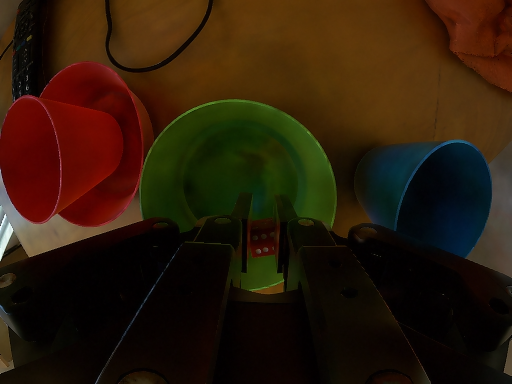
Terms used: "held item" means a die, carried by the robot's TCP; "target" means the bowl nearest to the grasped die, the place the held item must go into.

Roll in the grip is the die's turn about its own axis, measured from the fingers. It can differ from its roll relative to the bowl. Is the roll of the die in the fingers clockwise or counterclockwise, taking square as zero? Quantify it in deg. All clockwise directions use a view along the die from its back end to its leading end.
13 degrees counterclockwise
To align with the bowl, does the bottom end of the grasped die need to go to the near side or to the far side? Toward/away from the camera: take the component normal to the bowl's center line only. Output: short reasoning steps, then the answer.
Leading end at (264, 231), bowl at (233, 207)
Gap along the axis ≈ 14.5 mm
Pushed straight in, it lands at (264, 220)
Its miss has a component of 8.1 px to the far side
Scale that way ≈ 1.64 px/mm
Offset = 8.1 / 1.64 = 4.9 mm
Final answer: near side
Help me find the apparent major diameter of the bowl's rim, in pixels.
195
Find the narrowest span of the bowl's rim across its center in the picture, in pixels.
185
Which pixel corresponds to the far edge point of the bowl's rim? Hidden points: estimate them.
(221, 288)
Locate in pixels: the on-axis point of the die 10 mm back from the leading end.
(264, 239)
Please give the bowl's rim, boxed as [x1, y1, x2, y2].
[140, 102, 334, 289]
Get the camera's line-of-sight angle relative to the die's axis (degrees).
24
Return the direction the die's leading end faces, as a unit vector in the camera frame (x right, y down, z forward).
[0.04, -0.25, 0.97]
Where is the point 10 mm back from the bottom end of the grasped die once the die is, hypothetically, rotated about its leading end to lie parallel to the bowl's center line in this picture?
(264, 239)
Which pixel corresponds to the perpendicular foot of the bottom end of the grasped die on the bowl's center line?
(229, 216)
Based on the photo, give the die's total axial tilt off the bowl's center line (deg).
0
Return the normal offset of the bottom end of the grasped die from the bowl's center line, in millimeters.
19.5
